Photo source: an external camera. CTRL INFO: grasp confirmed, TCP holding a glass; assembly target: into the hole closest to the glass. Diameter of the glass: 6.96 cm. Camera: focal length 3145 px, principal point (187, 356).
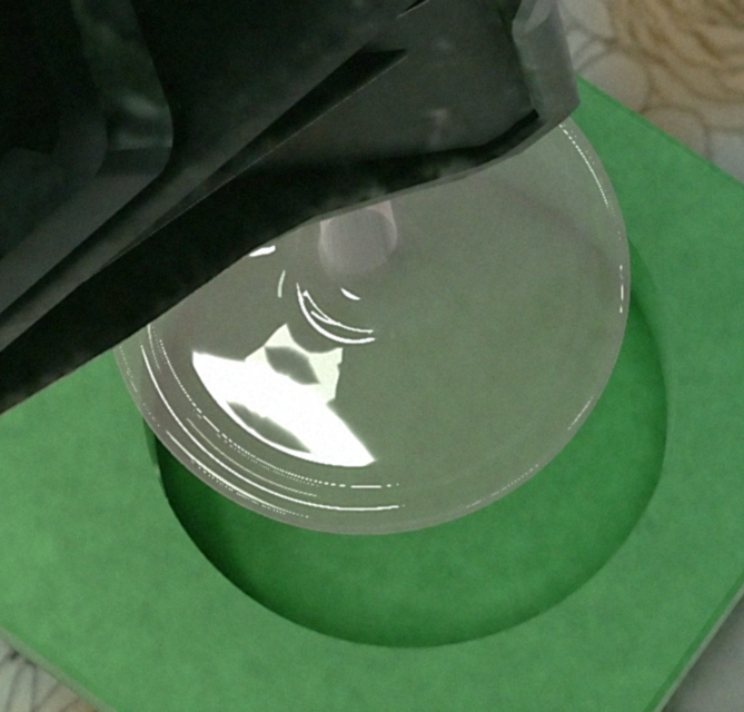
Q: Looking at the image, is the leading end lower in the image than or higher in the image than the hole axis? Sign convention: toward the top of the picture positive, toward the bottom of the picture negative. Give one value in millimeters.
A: 13
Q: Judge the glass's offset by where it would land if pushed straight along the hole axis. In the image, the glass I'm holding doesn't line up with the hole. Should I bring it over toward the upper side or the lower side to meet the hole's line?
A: lower
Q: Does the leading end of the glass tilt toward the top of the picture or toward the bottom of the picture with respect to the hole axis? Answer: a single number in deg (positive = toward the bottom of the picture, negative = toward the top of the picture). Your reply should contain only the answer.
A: 1
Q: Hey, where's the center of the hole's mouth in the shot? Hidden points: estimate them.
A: (406, 382)
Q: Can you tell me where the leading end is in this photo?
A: (365, 279)
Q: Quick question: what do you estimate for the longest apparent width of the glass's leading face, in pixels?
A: 524
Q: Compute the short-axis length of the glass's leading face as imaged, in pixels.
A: 500
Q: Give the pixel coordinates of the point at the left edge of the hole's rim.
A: (140, 387)
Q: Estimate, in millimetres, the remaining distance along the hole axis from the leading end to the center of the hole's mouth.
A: Hard to tell when looking along the axis: roughly 0 to 9 mm. A side view would settle it.
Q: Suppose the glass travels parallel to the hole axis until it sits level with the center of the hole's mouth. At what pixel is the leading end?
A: (366, 285)
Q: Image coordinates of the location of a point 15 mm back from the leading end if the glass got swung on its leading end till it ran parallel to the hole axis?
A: (362, 249)
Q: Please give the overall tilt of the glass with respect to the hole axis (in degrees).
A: 1
